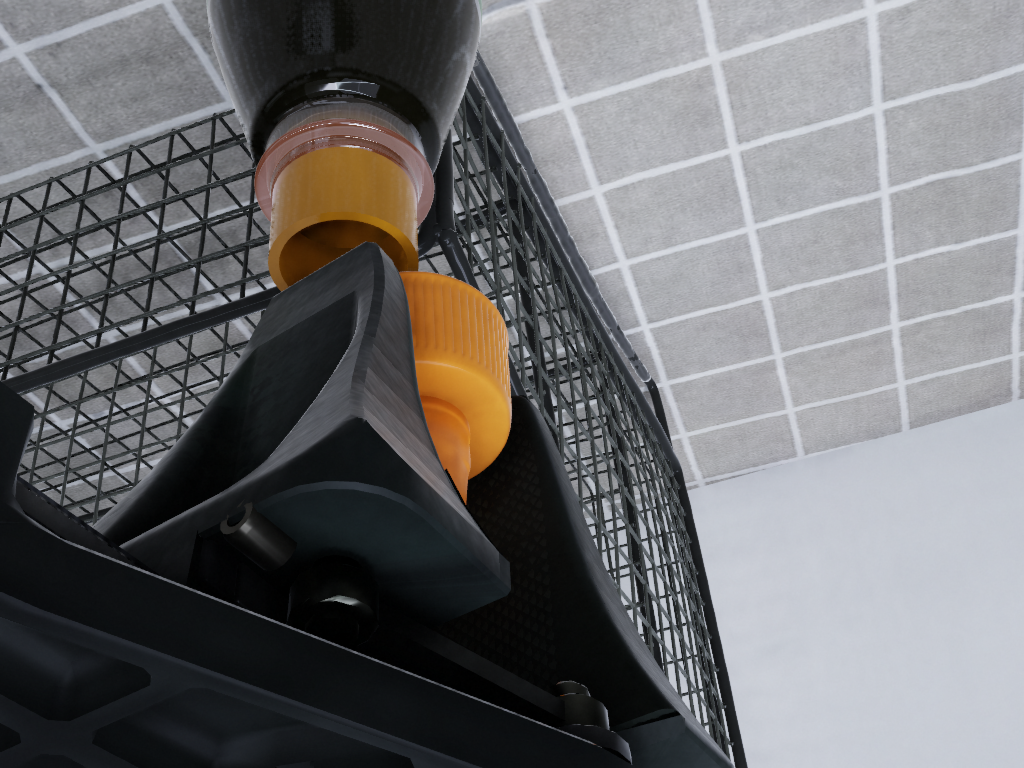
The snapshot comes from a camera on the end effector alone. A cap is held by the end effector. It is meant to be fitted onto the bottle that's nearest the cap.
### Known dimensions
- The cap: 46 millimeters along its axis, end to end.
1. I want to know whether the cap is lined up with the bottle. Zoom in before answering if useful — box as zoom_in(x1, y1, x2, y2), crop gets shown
zoom_in(130, 0, 620, 490)
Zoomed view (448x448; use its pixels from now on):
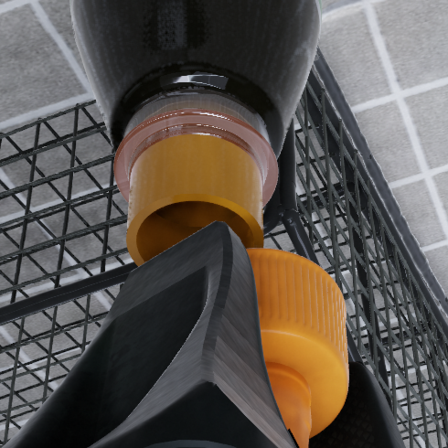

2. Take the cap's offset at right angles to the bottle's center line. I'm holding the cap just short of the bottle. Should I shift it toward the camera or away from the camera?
I should shift it toward the camera.

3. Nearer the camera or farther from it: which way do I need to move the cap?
Nearer the camera.

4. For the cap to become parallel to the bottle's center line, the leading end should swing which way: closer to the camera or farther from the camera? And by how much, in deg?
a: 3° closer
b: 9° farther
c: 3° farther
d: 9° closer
d
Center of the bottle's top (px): (196, 243)
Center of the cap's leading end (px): (257, 316)
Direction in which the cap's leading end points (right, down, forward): [-0.10, -0.68, 0.73]
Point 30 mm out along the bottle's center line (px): (194, 373)
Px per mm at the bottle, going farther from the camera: 3.8
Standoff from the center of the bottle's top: 14.5 mm
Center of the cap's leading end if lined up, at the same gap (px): (195, 303)
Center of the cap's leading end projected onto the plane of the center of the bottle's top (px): (255, 257)
